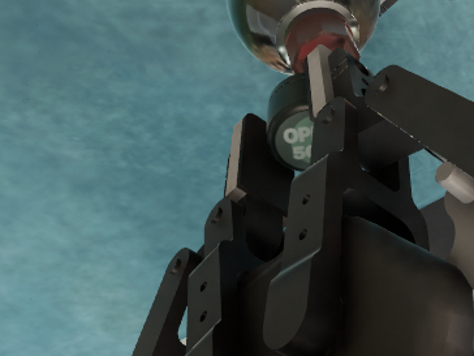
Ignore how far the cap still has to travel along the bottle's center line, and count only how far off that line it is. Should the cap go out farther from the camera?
No
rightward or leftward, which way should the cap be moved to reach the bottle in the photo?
rightward
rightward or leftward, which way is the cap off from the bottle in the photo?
leftward
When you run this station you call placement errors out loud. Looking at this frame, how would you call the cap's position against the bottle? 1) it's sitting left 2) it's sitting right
1
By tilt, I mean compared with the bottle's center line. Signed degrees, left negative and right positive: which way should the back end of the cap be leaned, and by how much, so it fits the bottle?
+6°
